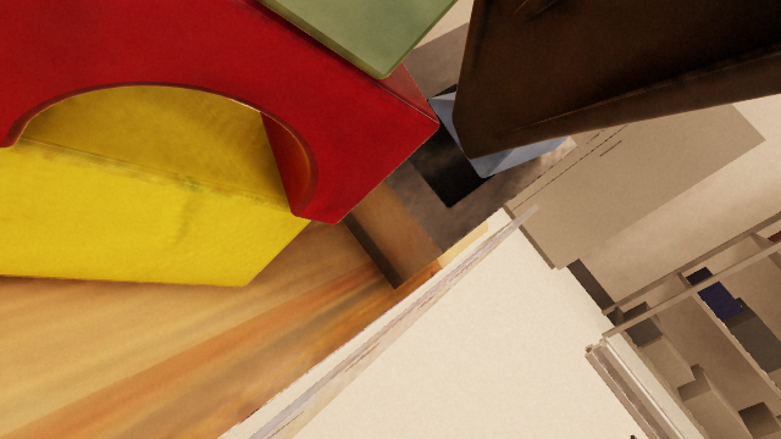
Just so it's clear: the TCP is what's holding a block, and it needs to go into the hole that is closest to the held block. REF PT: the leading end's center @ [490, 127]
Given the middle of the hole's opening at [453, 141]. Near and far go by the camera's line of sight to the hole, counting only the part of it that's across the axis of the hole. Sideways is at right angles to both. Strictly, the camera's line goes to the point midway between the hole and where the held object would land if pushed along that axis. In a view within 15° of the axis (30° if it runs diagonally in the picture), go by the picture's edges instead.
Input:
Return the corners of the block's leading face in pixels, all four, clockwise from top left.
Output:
[426, 101], [499, 82], [552, 152], [481, 181]
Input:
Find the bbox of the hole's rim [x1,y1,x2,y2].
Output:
[381, 82, 520, 209]
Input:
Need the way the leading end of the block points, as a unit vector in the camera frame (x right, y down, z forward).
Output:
[-0.30, 0.45, 0.84]
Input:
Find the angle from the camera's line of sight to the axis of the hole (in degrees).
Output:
38°
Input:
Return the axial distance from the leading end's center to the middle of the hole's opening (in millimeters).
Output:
3.1 mm
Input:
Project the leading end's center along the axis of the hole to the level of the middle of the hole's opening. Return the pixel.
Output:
[486, 133]
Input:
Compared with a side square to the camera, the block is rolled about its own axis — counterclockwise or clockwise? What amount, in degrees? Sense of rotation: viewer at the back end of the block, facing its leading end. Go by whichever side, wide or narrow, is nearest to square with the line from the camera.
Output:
Clockwise, 24°
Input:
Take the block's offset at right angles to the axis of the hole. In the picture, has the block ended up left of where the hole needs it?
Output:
No
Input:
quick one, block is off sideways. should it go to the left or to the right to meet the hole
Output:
to the left
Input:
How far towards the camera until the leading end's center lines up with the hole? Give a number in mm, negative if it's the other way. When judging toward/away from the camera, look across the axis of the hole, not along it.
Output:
+9.9
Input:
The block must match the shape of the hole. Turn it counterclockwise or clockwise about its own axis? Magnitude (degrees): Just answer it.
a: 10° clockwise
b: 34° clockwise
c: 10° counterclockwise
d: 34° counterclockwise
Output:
c
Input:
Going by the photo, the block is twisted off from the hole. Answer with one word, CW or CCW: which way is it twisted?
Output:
CW
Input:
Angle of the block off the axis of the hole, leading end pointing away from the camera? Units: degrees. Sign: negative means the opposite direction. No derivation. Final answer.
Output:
-8
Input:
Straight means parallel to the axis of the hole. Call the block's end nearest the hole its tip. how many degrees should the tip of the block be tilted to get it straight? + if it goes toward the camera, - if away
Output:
-8°
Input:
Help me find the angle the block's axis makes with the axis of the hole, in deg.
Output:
9°
